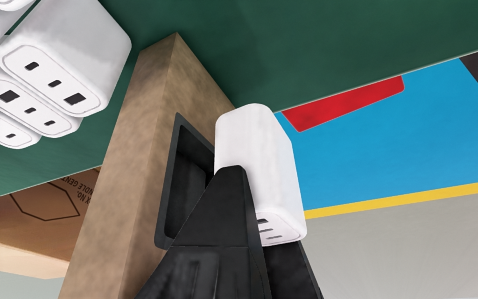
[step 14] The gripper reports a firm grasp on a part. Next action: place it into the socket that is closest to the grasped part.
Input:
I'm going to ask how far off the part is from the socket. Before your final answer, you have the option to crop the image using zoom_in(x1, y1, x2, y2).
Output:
zoom_in(90, 39, 350, 299)
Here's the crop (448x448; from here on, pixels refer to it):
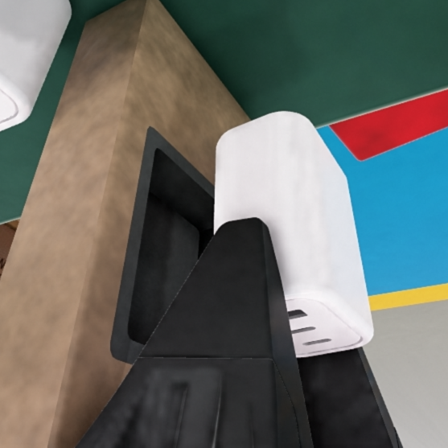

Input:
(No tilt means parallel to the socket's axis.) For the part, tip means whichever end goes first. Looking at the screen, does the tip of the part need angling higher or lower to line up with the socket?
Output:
Higher

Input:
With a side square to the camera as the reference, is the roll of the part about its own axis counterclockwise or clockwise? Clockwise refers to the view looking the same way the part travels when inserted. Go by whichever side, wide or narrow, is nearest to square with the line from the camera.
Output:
Clockwise

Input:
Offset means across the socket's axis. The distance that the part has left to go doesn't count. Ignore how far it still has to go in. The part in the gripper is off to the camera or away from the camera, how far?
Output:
Away from the camera, 2 mm.

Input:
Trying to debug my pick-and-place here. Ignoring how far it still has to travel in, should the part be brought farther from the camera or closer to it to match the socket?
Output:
Closer

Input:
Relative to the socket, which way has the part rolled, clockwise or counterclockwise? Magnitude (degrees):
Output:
0 degrees

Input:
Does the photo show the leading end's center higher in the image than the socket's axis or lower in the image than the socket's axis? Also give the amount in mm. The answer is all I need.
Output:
0 mm
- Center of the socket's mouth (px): [195, 264]
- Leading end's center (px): [243, 251]
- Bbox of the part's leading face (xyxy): [206, 146, 276, 358]
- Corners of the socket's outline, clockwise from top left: [155, 144], [237, 220], [233, 380], [125, 337]
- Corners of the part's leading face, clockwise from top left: [211, 146], [268, 205], [276, 358], [206, 321]
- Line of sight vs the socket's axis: 58 degrees
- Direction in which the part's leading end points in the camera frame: [-0.88, 0.30, 0.37]
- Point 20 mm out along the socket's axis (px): [256, 250]
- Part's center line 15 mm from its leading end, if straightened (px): [292, 239]
